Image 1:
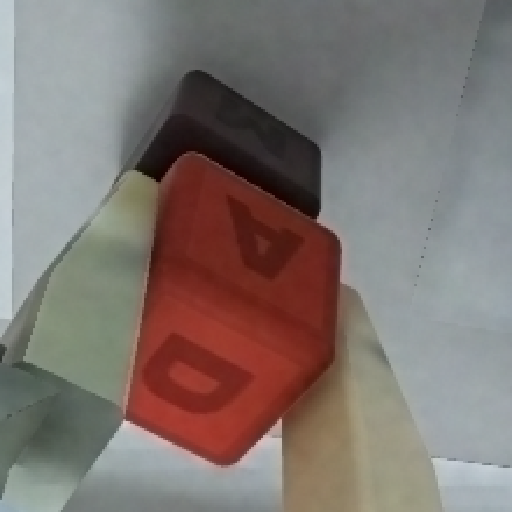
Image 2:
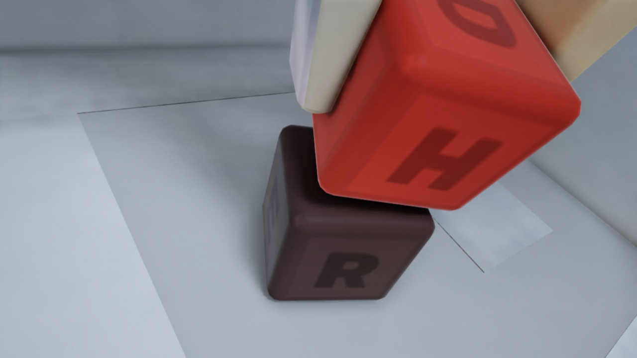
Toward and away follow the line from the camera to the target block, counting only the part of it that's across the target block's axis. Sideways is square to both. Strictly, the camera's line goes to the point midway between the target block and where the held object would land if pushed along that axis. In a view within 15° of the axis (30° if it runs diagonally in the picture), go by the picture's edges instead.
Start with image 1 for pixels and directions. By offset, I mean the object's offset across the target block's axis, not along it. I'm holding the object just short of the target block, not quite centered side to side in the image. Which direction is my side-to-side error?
Rightward.

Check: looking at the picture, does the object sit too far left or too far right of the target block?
Too far right

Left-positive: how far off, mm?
-3.9 mm

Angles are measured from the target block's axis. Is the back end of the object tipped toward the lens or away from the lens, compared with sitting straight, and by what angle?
Away from the lens, 11.9°

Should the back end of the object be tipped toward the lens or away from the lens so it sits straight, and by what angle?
Toward the lens, 11.9°

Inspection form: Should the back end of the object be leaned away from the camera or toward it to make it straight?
The back end should be leaned 11.9° toward the camera.
